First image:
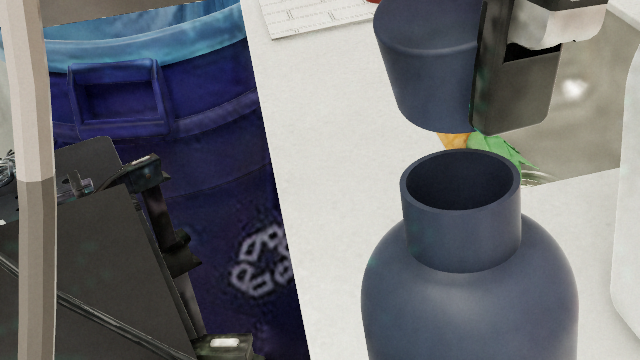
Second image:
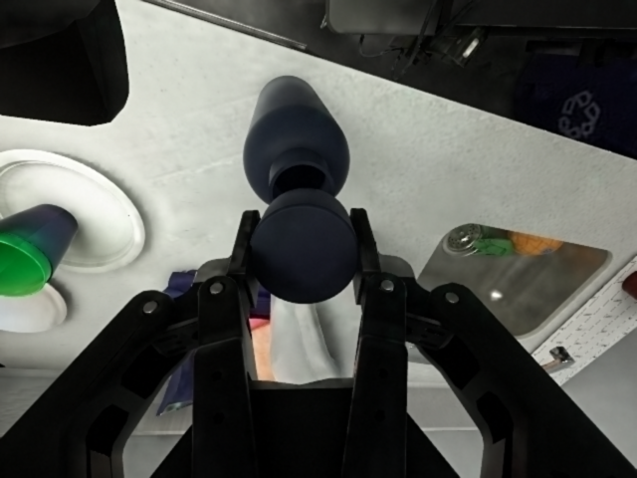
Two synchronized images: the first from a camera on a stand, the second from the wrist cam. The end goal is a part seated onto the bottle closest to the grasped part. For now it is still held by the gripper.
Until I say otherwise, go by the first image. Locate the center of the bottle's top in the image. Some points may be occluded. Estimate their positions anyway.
(458, 179)
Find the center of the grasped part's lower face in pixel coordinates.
(469, 84)
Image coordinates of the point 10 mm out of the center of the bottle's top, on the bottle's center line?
(457, 151)
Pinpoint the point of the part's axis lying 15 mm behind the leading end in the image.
(459, 41)
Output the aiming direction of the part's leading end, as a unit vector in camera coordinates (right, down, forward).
[0.31, 0.68, 0.66]
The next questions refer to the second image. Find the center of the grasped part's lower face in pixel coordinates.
(306, 232)
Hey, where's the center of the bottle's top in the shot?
(302, 193)
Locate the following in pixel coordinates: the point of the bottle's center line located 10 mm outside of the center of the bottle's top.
(303, 201)
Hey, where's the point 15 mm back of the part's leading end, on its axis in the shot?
(305, 244)
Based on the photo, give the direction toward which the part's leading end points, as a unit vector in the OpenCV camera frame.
[-0.01, -0.38, 0.93]
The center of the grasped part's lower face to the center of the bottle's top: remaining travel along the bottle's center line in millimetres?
30.6 mm
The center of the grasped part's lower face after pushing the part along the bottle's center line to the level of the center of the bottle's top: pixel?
(301, 201)
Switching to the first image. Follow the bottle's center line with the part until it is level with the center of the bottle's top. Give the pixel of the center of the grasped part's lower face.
(473, 174)
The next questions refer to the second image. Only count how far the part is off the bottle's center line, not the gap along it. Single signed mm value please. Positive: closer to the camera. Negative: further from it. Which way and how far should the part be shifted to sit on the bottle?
5.0
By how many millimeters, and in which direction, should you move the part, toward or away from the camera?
5.0 mm toward the camera
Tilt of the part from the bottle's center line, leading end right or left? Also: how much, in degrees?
5° right
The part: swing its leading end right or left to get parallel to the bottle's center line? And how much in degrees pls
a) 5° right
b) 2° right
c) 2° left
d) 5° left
d
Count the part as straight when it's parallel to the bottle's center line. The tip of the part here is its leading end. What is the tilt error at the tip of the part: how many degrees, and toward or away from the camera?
14° away from the camera
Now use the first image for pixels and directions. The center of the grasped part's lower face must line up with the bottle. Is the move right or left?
left
